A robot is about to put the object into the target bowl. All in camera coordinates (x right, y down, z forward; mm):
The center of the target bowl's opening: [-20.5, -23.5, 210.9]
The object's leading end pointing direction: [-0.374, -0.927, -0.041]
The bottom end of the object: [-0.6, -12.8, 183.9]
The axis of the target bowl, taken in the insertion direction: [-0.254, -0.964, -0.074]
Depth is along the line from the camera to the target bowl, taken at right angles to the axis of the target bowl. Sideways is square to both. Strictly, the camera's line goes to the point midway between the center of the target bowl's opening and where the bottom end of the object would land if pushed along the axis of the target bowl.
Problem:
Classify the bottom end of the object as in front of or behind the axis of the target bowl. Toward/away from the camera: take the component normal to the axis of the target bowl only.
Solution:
In front

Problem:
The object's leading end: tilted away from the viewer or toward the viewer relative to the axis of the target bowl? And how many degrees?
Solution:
Away, 2°

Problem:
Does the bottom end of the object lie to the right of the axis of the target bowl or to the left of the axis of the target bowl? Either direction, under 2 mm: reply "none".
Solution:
Right

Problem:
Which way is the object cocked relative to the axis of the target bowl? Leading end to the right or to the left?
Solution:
Left
